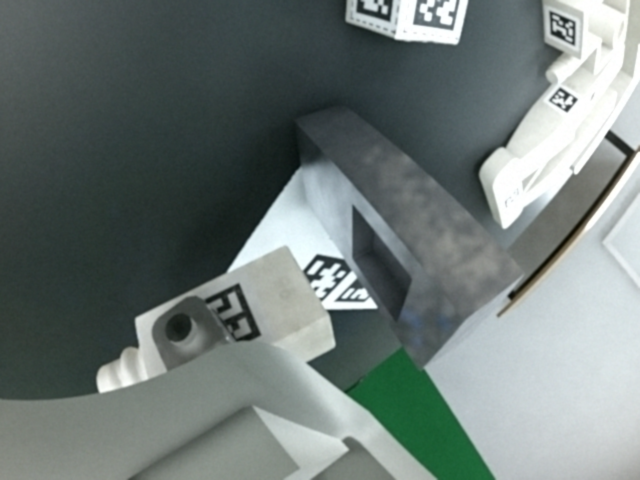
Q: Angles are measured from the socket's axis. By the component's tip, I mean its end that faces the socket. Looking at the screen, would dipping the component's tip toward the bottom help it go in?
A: Yes
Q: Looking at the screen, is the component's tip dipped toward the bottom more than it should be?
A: No
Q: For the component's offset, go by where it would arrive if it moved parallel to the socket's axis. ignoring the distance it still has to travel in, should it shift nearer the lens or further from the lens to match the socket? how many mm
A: nearer the lens, 9 mm
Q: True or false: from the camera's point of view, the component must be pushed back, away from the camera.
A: False
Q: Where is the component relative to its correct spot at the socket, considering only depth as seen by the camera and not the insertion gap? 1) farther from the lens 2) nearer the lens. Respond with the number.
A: 1
